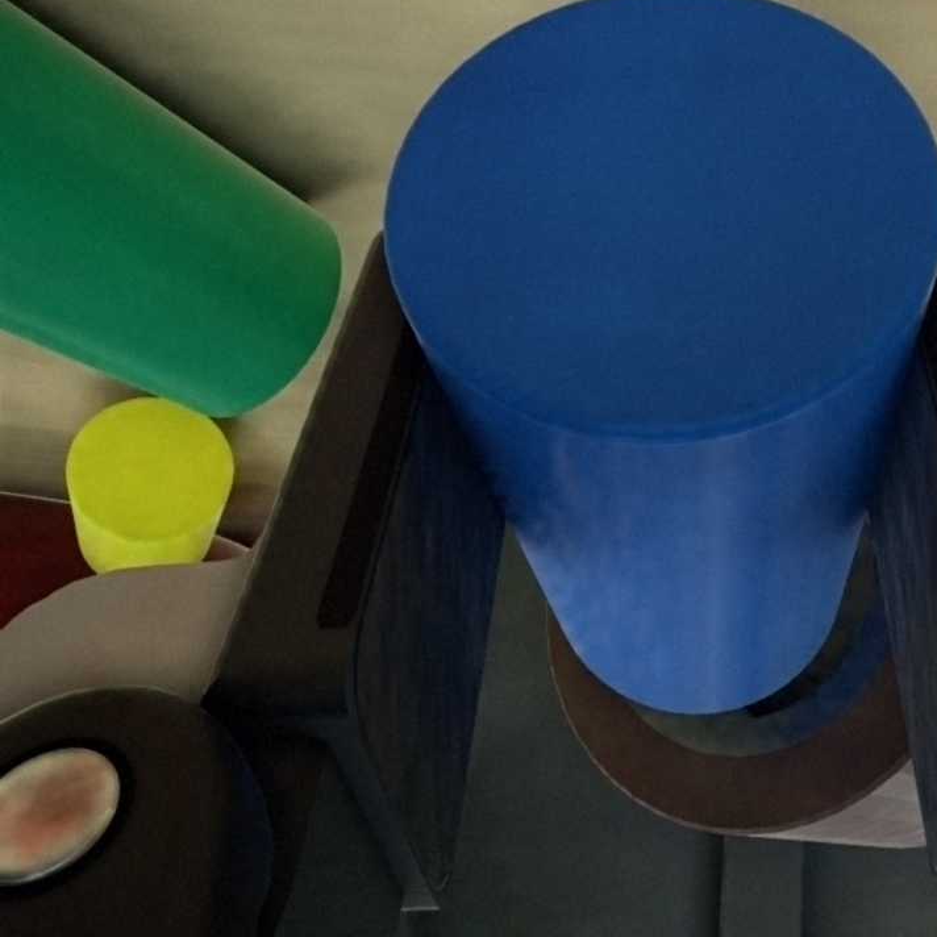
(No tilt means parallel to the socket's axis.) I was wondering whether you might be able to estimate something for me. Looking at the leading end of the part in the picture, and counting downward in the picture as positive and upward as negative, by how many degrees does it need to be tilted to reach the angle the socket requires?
-17°
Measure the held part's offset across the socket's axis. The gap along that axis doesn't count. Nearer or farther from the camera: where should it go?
farther
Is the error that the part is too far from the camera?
No
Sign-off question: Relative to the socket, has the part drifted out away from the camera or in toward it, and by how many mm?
In toward the camera, 2 mm
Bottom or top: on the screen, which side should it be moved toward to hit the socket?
top
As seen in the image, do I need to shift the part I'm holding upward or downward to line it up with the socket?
upward
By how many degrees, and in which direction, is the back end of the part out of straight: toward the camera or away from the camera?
23°, toward the camera
